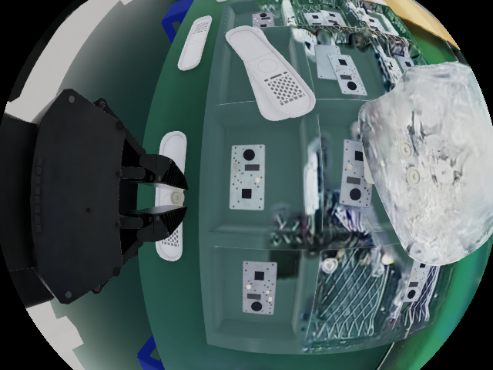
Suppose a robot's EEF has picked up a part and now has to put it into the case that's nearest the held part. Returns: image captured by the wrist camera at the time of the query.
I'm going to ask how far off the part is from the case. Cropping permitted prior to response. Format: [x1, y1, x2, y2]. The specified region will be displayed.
[50, 40, 310, 300]
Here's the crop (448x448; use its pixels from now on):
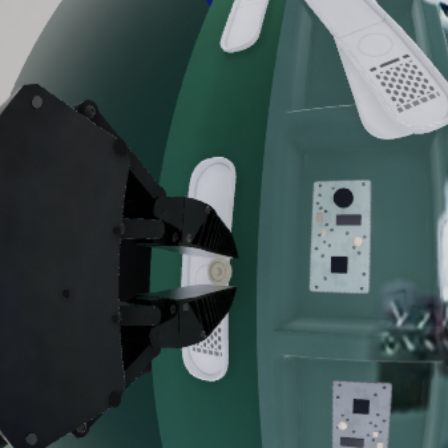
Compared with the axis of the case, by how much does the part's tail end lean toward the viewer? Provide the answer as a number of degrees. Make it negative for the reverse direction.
0
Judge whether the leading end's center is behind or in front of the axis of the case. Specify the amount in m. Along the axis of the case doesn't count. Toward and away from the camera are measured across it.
in front, 0.0144 m
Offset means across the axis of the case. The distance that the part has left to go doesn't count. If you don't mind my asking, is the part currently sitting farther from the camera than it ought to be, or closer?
closer
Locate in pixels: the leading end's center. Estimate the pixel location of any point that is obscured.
(219, 271)
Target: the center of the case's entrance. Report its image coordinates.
(202, 267)
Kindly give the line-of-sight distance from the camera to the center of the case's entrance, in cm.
20.4 cm
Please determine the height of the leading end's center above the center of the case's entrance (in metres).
0.0006 m
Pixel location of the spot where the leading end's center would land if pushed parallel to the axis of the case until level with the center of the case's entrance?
(220, 271)
